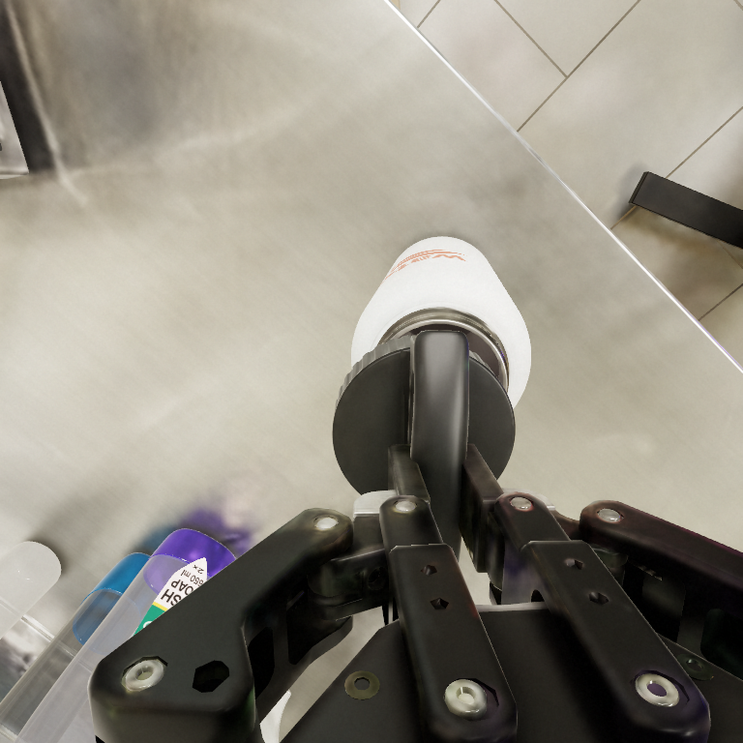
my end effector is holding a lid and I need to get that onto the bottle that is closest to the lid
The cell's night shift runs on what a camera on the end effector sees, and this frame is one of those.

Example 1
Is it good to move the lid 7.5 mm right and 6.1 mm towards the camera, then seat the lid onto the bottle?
No. Swing the lid's back end 7° left and 3° away from the camera, pivoting on its leading end. Then make that move, and slide it straight on.

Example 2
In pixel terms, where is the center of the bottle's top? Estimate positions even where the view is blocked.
(438, 385)

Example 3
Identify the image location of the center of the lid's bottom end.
(419, 416)

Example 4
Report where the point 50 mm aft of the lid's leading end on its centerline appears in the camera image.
(433, 471)

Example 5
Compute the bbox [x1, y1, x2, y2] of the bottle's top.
[371, 319, 507, 446]

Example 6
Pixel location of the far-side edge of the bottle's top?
(434, 446)

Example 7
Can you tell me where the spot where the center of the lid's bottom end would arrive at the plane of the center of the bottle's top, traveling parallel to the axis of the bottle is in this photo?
(420, 397)

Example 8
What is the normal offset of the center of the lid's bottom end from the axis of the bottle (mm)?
9.6 mm
